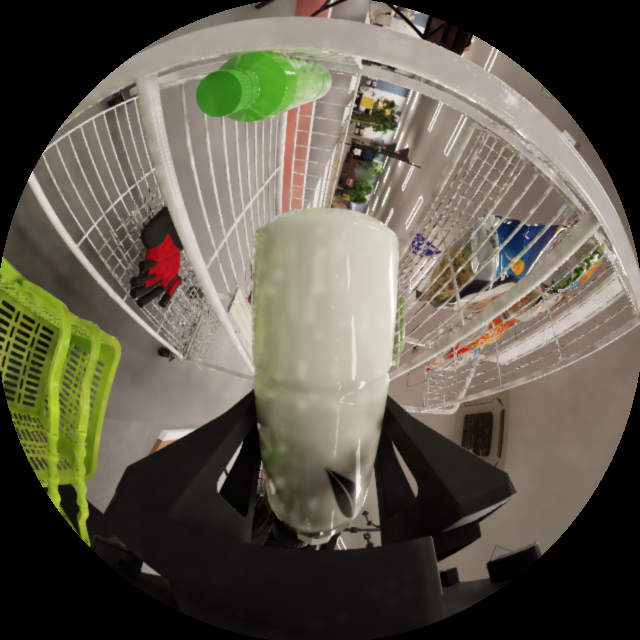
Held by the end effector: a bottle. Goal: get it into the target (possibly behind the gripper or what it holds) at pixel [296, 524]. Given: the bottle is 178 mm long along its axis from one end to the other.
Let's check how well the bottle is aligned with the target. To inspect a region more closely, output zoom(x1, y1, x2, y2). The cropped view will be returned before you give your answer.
zoom(240, 420, 420, 600)
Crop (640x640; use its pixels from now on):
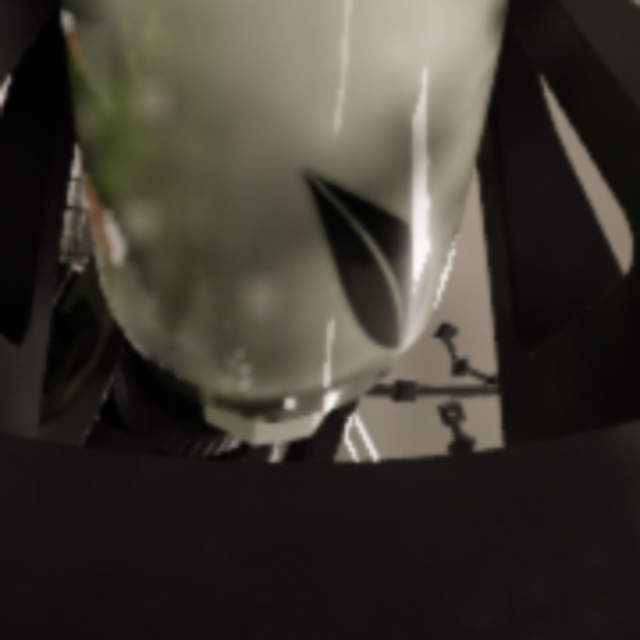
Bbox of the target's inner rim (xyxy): [131, 316, 271, 427]
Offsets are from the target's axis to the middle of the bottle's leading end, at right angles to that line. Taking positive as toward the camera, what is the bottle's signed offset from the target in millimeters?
+2 mm
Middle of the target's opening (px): (202, 370)
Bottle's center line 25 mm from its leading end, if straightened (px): (301, 332)
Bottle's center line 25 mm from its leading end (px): (268, 329)
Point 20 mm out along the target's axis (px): (223, 325)
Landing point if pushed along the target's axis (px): (259, 402)
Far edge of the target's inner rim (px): (229, 324)
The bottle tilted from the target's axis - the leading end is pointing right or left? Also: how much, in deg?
12° right
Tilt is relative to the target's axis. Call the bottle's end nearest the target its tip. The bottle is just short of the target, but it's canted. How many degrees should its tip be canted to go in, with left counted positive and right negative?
+12°
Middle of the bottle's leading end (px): (266, 391)
